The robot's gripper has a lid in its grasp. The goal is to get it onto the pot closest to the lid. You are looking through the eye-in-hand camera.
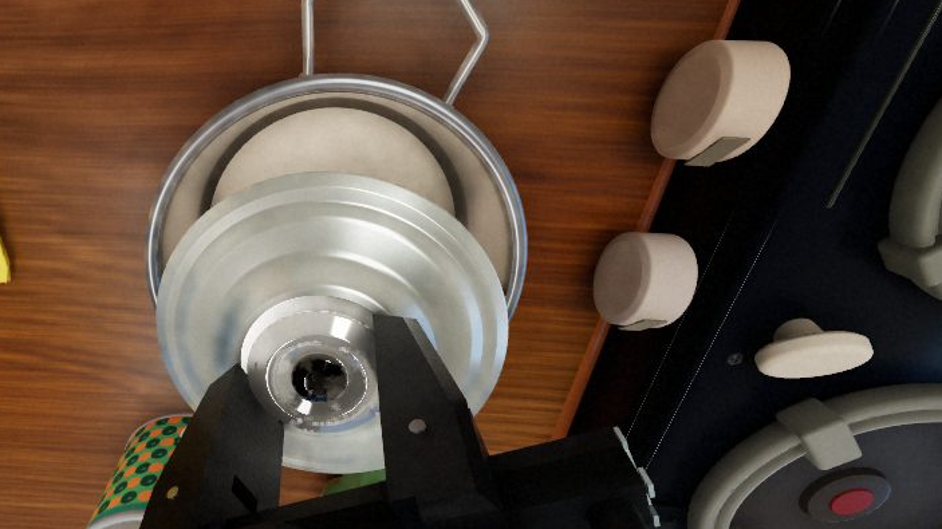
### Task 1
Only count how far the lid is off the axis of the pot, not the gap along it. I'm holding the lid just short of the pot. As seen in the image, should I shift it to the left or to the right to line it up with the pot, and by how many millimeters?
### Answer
To the right, 1 mm

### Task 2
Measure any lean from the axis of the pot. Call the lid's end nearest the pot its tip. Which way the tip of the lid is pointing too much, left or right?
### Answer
It points too much to the right.

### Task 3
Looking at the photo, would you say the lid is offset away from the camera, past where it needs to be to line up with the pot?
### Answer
Yes

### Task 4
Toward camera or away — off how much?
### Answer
15 mm away from the camera.
